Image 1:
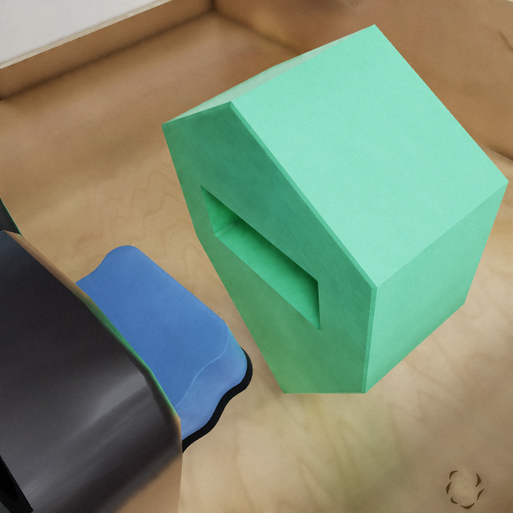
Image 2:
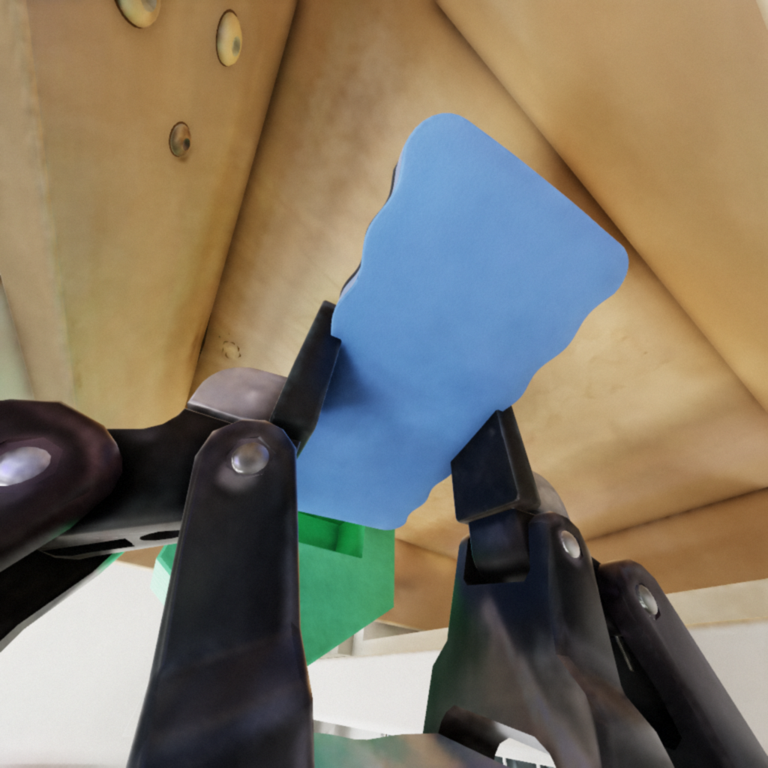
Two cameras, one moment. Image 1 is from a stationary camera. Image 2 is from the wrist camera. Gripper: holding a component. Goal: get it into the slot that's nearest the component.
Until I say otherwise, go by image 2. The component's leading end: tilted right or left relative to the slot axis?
Right
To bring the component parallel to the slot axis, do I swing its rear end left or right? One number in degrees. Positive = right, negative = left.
+5
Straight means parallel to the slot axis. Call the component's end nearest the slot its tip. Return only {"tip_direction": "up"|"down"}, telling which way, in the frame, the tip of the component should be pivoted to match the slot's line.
{"tip_direction": "up"}
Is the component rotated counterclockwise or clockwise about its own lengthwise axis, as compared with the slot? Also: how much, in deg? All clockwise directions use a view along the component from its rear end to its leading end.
1° counterclockwise
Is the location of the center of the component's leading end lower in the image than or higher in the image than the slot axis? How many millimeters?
0.1 mm lower
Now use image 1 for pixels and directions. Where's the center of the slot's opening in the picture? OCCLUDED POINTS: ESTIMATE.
(257, 254)
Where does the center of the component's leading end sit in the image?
(192, 298)
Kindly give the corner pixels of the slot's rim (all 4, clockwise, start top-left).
(199, 184), (318, 281), (320, 331), (214, 235)
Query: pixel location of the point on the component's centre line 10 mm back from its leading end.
(167, 324)
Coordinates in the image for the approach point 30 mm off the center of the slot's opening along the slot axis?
(175, 310)
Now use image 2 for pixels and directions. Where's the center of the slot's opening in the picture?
(311, 513)
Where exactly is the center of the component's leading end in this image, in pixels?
(334, 492)
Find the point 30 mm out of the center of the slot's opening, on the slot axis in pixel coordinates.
(341, 485)
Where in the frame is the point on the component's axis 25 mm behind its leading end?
(361, 449)
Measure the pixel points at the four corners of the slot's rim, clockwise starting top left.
(260, 469), (367, 505), (362, 558), (235, 525)
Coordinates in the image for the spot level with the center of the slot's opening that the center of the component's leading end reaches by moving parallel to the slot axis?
(310, 514)
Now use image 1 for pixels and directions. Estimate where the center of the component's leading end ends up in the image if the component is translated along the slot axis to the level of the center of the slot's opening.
(257, 254)
